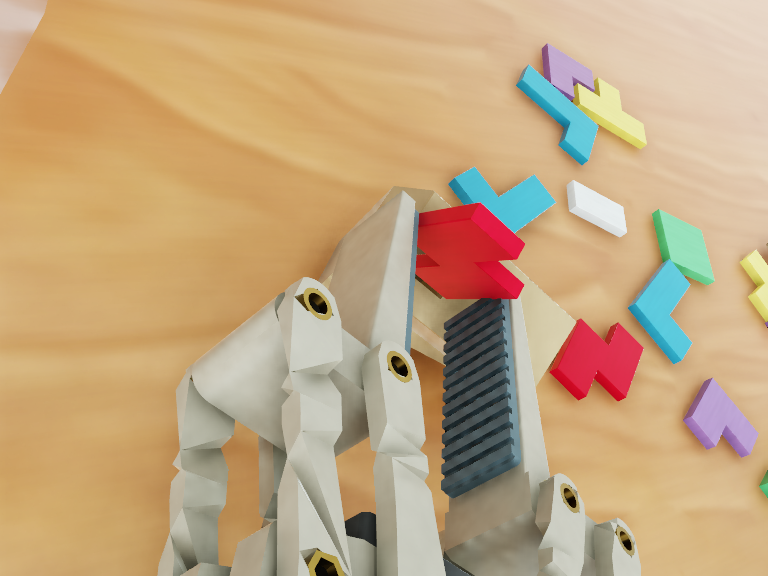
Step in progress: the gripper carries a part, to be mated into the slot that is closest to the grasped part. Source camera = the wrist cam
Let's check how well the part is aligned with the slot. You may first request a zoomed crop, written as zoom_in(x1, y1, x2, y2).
zoom_in(340, 210, 550, 420)
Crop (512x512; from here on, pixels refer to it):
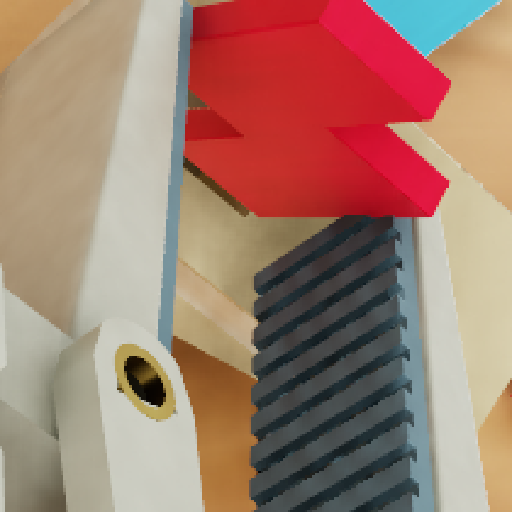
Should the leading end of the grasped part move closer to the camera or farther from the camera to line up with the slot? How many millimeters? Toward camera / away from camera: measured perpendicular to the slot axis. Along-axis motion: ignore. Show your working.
Leading end at [222, 164], slot at [212, 159]
Gap along the axis ≈ 2.3 mm
Pushed straight in, it lands at [212, 161]
Its miss has a component of 0.3 px farther from the camera
Scale that way ≈ 7.6 px/mm
Offset = 0.3 / 7.6 = 0.0 mm
=> 0.0 mm
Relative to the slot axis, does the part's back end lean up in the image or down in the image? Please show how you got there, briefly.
Leading end at [222, 164]
30 mm back along its center line: [393, 156]
If it were straight, that would be at [383, 212]
The difference has a component of 56.7 px up in the image
At about 10.34 px/mm, that's 56.7 / 10.34 = 5.5 mm
Its back end leans asin(5.5 / 30) = 11° that way, so its leading end points down in the image
=> Up
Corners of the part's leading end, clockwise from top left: [185, 108], [277, 185], [259, 218], [166, 142]
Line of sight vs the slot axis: 32 degrees
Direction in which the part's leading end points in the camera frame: [-0.50, 0.01, 0.87]
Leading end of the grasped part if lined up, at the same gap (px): [223, 163]
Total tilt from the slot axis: 11 degrees
